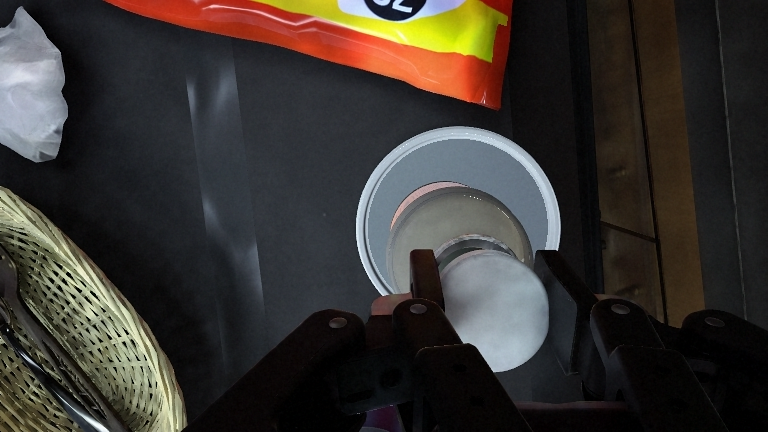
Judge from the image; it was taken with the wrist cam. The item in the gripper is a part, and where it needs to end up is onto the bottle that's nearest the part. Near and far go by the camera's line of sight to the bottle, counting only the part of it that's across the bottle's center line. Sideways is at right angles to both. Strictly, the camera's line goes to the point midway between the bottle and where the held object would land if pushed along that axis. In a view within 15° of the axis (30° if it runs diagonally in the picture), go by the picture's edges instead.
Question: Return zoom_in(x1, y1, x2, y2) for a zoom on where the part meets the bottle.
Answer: zoom_in(390, 180, 580, 370)
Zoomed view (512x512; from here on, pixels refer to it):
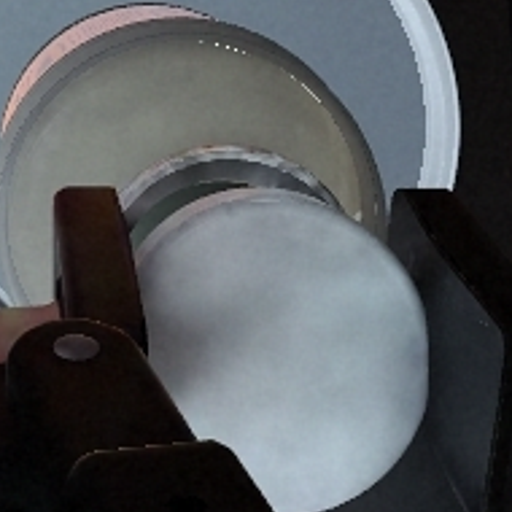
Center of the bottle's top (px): (231, 290)
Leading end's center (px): (259, 342)
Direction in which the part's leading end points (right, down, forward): [0.05, -0.03, 1.00]
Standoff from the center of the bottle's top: 15 mm
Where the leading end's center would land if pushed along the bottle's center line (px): (240, 309)
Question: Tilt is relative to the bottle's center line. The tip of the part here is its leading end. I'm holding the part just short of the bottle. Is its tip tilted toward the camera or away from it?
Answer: Away from the camera.
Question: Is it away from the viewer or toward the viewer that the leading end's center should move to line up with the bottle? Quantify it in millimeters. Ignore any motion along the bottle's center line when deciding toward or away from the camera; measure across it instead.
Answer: 3 mm toward
